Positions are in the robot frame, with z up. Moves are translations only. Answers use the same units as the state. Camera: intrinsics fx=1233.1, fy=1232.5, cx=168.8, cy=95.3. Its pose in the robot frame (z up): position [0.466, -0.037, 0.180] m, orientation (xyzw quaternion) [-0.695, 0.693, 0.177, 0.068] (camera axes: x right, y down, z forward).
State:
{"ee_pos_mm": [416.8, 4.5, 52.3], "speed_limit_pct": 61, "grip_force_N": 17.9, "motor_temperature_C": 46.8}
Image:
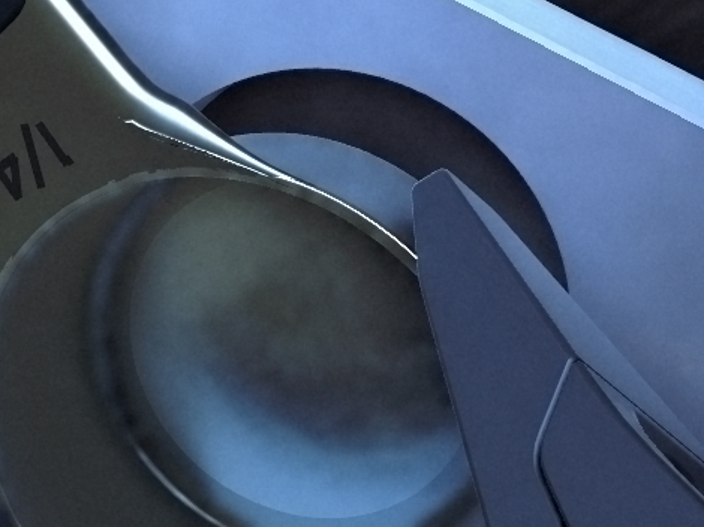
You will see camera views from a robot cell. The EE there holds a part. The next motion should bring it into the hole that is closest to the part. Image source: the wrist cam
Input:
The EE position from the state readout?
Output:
[416.8, 4.5, 52.3]
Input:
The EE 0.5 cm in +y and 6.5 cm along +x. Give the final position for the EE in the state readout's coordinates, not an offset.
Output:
[481.8, 9.5, 52.3]
